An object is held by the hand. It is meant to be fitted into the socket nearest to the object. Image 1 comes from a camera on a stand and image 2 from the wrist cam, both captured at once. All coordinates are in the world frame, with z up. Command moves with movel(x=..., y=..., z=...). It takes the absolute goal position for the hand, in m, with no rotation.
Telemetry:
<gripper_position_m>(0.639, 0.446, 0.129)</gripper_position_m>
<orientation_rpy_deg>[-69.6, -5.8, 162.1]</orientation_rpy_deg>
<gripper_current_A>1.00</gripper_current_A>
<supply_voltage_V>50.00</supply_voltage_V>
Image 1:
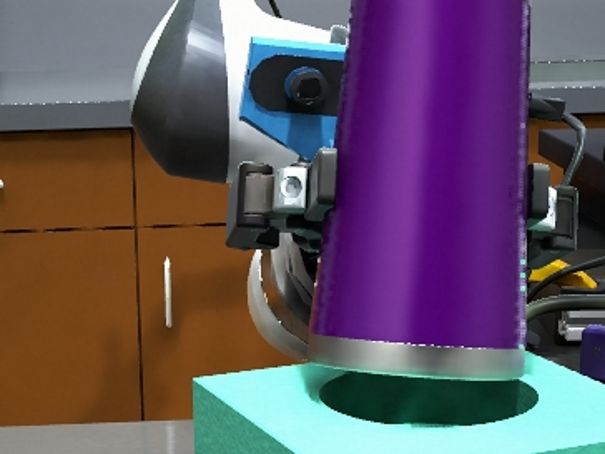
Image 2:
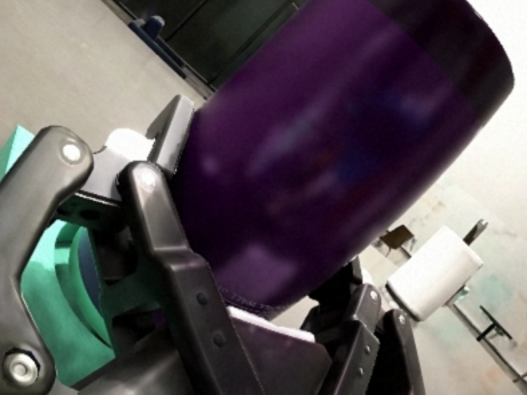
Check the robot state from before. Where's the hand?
(0.639, 0.446, 0.129)
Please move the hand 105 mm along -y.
movel(x=0.639, y=0.341, z=0.129)
